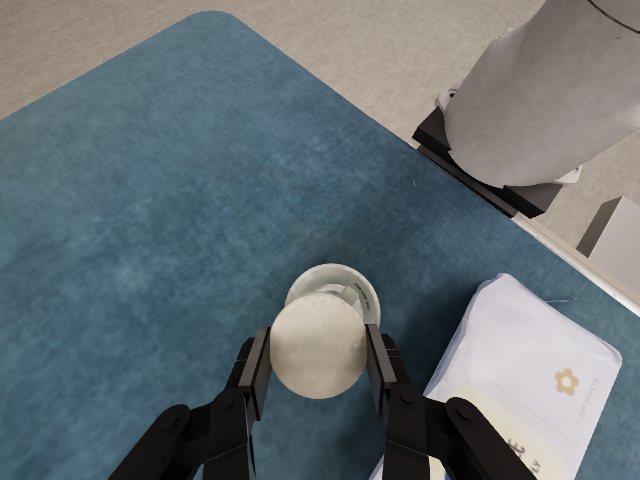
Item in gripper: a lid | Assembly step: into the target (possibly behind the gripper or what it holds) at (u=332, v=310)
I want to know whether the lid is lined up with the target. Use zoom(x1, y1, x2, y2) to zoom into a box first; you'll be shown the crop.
zoom(210, 190, 430, 410)
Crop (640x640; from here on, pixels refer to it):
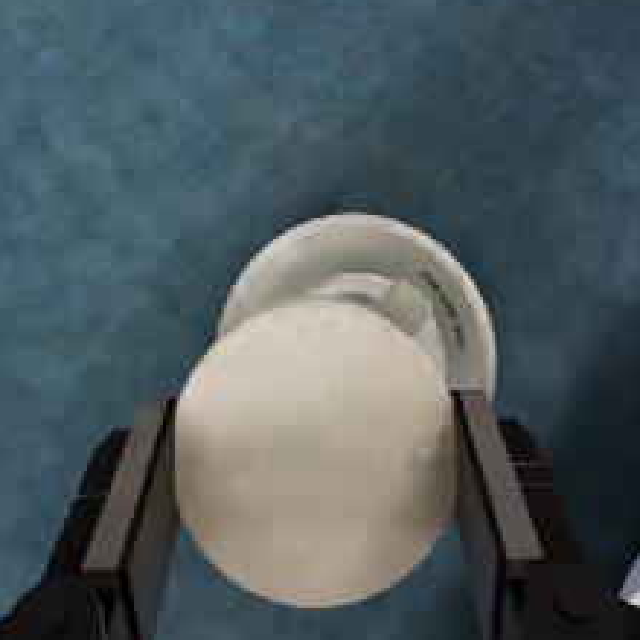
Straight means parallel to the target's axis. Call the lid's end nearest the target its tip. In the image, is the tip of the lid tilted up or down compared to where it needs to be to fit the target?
up
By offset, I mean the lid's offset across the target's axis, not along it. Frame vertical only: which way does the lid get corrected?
Toward the top
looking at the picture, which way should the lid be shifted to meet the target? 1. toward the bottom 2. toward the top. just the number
2
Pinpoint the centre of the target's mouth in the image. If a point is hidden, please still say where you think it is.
(356, 351)
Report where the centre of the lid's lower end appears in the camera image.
(316, 421)
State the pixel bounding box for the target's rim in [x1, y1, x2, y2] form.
[227, 224, 485, 493]
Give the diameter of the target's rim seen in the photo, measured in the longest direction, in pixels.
272 px
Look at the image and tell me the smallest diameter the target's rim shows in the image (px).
257 px
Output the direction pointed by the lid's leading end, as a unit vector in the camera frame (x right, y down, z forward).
[0.01, 0.10, 0.99]
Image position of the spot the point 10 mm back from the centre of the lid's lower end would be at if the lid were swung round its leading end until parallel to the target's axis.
(316, 426)
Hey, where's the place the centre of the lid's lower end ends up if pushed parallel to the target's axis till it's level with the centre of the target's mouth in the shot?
(315, 410)
